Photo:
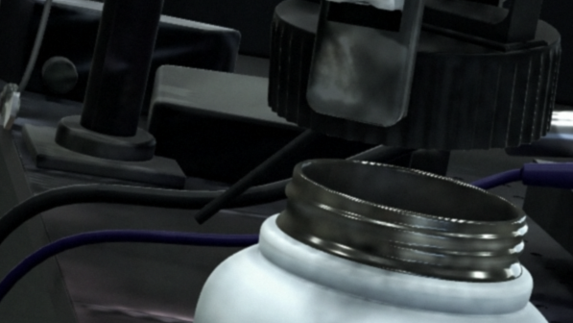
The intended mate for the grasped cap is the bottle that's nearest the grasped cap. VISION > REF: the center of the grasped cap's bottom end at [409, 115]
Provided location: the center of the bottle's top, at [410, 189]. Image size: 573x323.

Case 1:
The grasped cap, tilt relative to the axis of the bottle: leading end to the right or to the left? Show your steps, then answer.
Leading end at [409, 115]
10 mm back along its center line: [413, 74]
If it were straight, that would be at [417, 75]
The difference has a component of 4.6 px to the left
At about 4.18 px/mm, that's 4.6 / 4.18 = 1.1 mm
Its rear end leans asin(1.1 / 10) = 6° that way, so its leading end points to the right
Answer: Right
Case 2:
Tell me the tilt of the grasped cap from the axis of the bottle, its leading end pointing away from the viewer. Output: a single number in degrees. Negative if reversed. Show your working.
If it were straight, the grasped cap would be seen about 81° from end-on
It's seen about 77° from end-on
Its rear end leans 81 - 77 = 4° toward the viewer, so its leading end points away from the viewer
Answer: 4
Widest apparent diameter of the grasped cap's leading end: 284 px
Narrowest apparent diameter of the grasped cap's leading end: 64 px
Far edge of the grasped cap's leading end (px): [414, 85]
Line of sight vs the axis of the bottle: 79°
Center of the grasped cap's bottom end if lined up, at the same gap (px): [426, 118]
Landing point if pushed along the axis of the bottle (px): [393, 187]
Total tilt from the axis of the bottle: 7°
